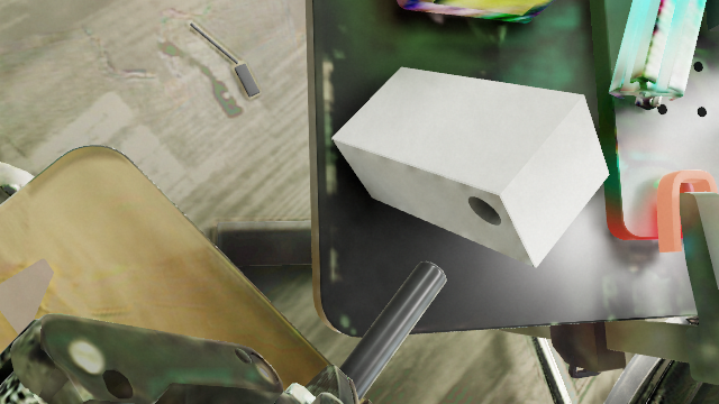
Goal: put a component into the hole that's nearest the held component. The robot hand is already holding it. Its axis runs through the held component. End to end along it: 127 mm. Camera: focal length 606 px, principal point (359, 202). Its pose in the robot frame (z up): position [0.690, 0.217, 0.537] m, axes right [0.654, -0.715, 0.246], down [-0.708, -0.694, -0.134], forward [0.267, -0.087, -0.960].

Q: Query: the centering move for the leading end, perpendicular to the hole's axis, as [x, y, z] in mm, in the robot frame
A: [0.0, -1.7, -6.0]

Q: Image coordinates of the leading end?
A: (434, 269)

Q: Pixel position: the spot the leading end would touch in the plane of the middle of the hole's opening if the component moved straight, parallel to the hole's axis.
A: (488, 205)

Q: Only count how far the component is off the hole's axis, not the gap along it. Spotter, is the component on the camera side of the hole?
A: Yes

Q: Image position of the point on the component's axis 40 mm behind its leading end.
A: (361, 368)

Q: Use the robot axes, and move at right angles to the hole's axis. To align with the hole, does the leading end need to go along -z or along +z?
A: -z

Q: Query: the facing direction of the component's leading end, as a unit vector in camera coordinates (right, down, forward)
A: [0.59, -0.70, 0.40]

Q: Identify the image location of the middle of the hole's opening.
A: (484, 211)

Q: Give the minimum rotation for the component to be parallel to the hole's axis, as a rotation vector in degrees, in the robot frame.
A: [0, -8, -1]

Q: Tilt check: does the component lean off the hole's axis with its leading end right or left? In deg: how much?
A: left, 3°

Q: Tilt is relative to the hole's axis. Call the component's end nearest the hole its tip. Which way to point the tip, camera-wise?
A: Toward the camera.

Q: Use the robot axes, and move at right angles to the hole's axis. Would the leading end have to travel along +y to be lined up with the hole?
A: no

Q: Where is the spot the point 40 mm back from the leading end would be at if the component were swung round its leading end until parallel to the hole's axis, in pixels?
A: (353, 365)

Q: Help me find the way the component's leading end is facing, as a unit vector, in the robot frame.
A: [0.99, 0.02, -0.14]

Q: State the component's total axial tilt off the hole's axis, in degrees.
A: 8°
